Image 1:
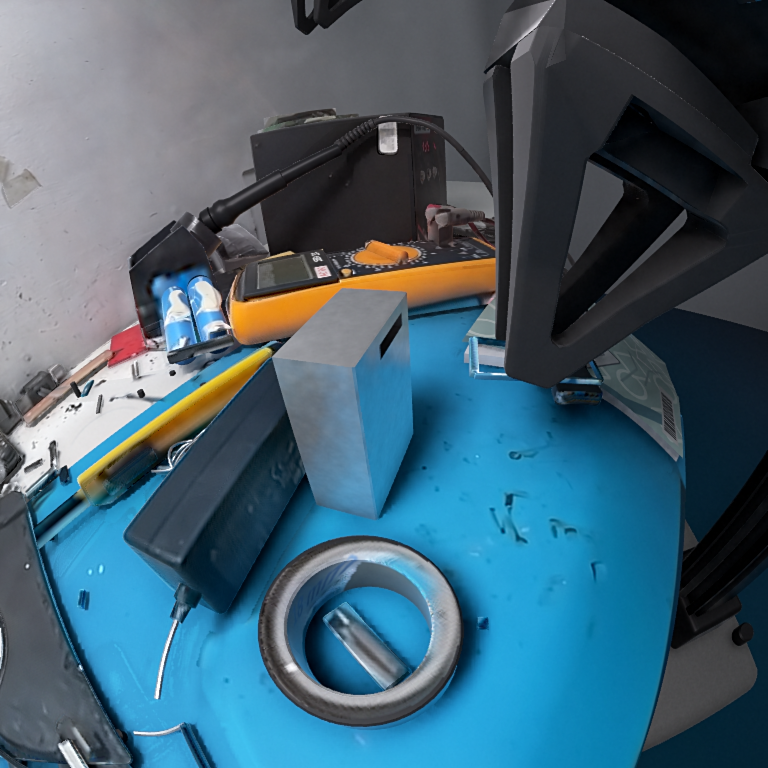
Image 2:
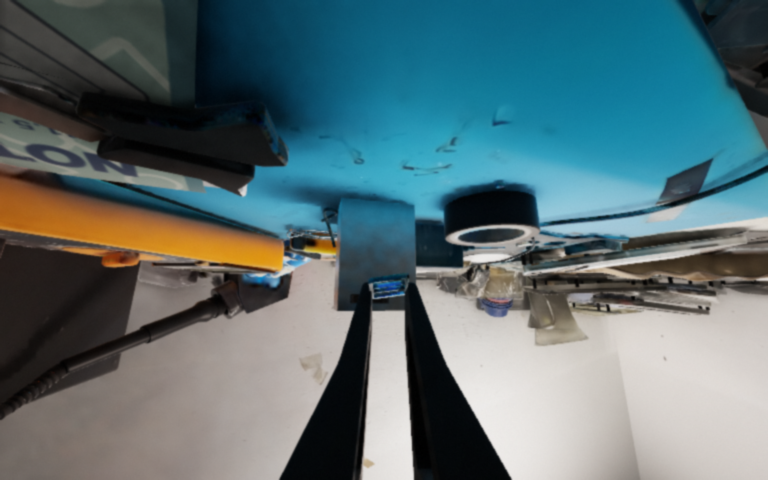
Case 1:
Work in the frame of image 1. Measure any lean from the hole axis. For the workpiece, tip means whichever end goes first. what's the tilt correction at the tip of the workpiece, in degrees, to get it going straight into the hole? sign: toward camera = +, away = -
-13°
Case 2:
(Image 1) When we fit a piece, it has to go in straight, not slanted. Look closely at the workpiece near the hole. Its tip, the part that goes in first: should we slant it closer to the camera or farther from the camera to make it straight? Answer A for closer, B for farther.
B
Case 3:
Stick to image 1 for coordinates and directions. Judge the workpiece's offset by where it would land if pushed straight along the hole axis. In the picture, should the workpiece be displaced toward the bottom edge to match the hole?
No
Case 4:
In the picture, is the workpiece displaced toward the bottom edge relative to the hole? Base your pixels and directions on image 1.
Yes
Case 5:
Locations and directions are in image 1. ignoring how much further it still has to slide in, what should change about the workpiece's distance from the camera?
make it farther
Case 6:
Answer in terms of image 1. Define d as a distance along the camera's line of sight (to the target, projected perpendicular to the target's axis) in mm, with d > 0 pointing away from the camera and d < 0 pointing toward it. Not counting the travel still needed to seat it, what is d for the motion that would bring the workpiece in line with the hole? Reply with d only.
2.4
